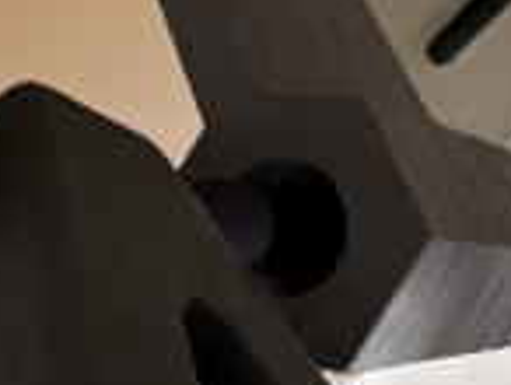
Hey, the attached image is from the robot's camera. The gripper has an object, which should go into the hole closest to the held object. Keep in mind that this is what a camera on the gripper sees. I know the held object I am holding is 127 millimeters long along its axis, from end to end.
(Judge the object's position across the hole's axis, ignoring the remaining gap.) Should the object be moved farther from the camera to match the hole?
No
